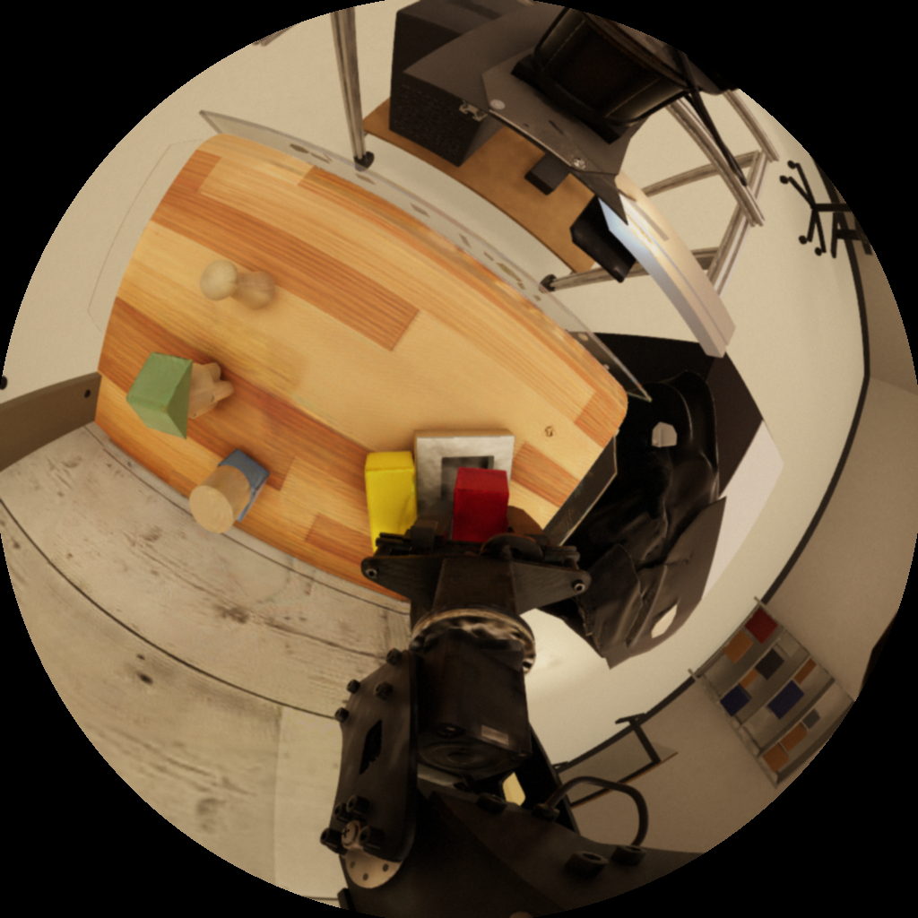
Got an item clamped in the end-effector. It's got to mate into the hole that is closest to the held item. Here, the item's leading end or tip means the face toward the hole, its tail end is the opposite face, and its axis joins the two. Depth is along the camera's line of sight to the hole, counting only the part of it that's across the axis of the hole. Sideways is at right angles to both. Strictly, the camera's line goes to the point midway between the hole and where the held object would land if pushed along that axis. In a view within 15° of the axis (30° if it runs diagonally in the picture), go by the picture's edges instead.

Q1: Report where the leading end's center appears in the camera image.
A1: (478, 511)
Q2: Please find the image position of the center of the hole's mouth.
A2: (465, 503)
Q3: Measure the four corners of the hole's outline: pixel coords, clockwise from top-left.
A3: (441, 457), (494, 455), (486, 540), (439, 545)
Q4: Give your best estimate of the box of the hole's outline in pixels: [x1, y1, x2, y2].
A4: [439, 455, 494, 545]
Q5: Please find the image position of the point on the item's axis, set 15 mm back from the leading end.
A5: (478, 524)
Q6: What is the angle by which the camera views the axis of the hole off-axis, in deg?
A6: 32
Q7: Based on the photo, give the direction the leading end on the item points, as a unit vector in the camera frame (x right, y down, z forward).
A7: [0.08, -0.37, 0.93]
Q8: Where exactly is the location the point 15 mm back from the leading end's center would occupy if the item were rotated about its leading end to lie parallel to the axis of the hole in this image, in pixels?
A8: (484, 524)
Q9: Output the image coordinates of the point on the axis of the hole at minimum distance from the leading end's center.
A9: (469, 510)
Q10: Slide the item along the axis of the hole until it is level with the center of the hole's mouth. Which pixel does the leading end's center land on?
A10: (475, 504)
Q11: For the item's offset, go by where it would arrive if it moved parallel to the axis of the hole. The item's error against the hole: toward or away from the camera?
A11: Away
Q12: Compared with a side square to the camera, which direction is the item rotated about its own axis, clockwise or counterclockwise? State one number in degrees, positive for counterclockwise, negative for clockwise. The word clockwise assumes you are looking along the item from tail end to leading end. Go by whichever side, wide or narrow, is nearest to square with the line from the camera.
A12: -2
